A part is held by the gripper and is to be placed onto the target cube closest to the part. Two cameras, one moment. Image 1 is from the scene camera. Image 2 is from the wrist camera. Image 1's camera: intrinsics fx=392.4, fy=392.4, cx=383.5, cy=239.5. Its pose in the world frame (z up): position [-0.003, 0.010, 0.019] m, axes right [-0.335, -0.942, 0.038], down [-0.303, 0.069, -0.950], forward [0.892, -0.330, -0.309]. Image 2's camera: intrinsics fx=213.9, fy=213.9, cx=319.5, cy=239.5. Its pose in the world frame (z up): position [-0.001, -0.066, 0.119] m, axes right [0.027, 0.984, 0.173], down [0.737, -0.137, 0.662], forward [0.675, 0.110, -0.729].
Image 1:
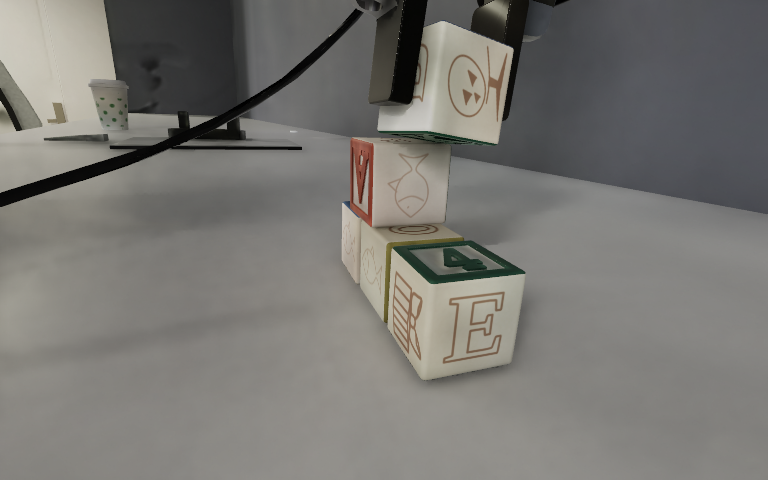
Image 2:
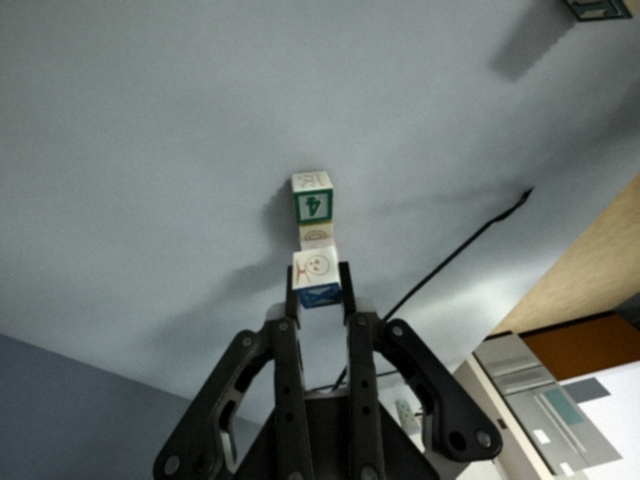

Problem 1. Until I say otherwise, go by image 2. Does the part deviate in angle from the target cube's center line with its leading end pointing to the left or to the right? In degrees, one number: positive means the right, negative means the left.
7
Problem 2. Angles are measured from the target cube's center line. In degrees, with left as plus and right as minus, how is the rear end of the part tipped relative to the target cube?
+7°
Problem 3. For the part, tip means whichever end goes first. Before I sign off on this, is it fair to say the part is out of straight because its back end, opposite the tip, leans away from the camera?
Yes
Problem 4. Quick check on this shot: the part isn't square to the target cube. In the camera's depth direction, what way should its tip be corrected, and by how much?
Away from the camera, 4°
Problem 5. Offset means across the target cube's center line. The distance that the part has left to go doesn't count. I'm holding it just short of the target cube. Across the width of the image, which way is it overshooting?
To the left.
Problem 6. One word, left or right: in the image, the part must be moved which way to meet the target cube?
right
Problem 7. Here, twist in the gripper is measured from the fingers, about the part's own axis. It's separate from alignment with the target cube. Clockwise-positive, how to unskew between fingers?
+11°
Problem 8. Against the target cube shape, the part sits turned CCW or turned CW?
CCW
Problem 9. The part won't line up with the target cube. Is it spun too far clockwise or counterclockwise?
It's spun 12° too far counterclockwise.
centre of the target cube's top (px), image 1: (418, 233)
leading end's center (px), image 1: (435, 139)
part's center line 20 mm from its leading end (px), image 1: (444, 76)
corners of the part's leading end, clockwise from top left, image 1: (375, 132), (427, 133), (499, 146), (441, 143)
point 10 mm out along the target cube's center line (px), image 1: (420, 205)
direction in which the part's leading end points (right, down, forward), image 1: [-0.12, 0.97, 0.19]
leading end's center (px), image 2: (317, 260)
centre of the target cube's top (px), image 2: (316, 232)
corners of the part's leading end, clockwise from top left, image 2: (292, 252), (333, 244), (340, 268), (303, 274)
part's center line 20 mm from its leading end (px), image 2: (319, 283)
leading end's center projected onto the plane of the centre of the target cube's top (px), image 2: (311, 232)
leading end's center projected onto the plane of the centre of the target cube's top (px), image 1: (428, 232)
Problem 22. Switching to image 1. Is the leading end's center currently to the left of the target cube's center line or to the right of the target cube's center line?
right
